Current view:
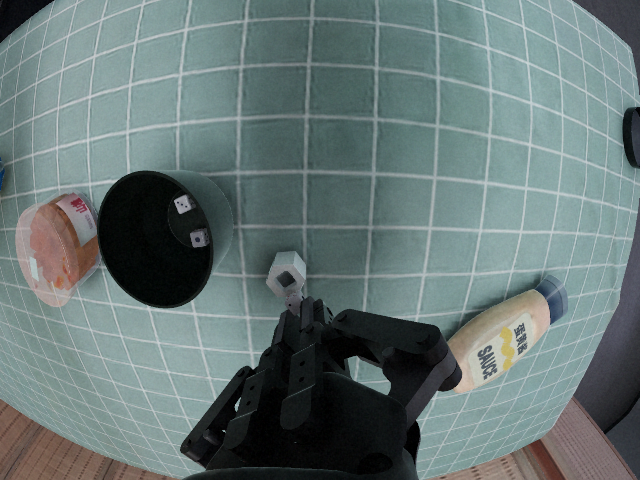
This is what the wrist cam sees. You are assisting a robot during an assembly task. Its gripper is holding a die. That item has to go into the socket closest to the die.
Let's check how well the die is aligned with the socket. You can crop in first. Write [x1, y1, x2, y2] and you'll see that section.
[250, 230, 350, 330]
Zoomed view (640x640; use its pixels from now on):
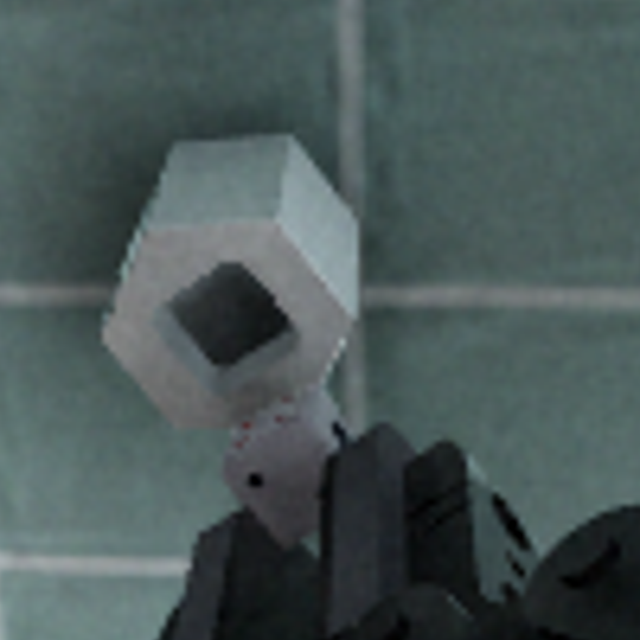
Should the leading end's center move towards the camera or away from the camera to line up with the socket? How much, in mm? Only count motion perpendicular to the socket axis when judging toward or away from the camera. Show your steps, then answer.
Leading end at [302, 443], socket at [225, 329]
Gap along the axis ≈ 2.2 mm
Pushed straight in, it lands at [303, 434]
Its miss has a component of 93.2 px away from the camera
Scale that way ≈ 8.6 px/mm
Offset = 93.2 / 8.6 = 10.8 mm
Answer: 10.8 mm towards
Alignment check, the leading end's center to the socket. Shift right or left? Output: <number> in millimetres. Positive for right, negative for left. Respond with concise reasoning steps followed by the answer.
Leading end at [302, 443], socket at [225, 329]
Gap along the axis ≈ 2.2 mm
Pushed straight in, it lands at [303, 434]
Its miss has a component of 91.1 px right
Scale that way ≈ 9.66 px/mm
Offset = 91.1 / 9.66 = 9.4 mm
Answer: -9.4
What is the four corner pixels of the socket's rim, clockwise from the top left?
[143, 315], [237, 252], [308, 342], [214, 402]
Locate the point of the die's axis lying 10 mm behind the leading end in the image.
[291, 482]
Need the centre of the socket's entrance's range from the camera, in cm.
18.4 cm
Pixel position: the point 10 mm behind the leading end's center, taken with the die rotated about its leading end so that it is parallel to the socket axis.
[298, 491]
